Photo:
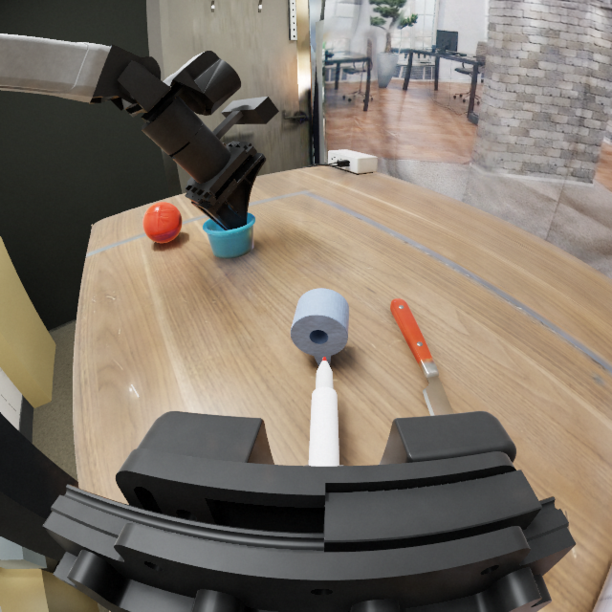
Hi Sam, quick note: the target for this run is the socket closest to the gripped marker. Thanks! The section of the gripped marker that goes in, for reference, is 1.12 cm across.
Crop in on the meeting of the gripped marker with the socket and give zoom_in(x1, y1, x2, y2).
zoom_in(270, 310, 380, 420)
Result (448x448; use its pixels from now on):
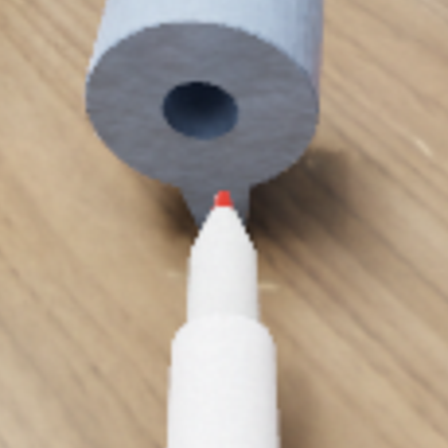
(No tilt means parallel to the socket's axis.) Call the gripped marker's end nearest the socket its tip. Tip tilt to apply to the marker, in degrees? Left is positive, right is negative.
-4.7°
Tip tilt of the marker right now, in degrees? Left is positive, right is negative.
+4.7°
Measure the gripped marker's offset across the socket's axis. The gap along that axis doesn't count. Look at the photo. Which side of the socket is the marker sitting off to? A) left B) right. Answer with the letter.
B
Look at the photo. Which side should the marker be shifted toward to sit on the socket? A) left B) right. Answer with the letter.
A
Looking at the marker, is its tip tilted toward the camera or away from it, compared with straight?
away
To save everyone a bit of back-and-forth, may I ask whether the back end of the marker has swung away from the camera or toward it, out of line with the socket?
Toward
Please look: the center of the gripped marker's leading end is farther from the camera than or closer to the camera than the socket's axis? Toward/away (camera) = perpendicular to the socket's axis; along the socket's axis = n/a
farther
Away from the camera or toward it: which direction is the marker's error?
Away from the camera.
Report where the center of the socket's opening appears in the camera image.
(200, 111)
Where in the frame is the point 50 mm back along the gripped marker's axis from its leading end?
(222, 404)
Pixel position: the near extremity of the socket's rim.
(204, 82)
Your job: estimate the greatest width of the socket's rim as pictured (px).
78 px
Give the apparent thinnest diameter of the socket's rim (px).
56 px
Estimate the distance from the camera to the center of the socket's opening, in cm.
23.8 cm
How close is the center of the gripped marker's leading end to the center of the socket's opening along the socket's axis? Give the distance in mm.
17.3 mm
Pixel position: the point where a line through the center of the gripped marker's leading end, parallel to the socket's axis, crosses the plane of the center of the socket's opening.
(232, 125)
